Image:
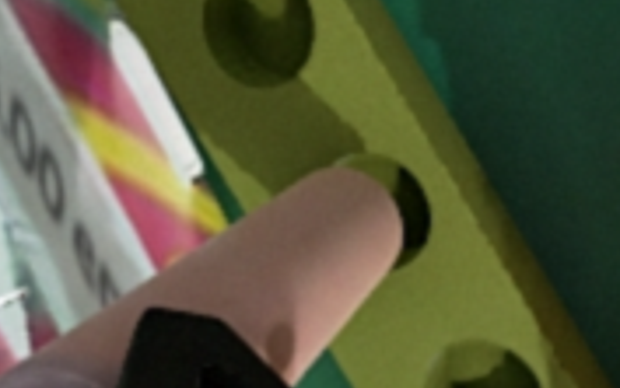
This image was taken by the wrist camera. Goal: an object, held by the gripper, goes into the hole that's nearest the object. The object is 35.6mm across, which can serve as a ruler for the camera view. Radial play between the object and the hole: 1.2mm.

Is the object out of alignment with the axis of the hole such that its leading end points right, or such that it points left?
Left
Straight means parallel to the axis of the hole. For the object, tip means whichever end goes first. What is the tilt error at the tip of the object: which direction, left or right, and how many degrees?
Left, 5°
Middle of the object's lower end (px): (343, 226)
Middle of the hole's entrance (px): (371, 213)
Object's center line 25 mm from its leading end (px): (312, 254)
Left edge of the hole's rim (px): (314, 206)
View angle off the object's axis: 26 deg
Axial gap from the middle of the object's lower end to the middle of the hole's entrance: 18 mm
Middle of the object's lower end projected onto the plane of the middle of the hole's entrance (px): (367, 208)
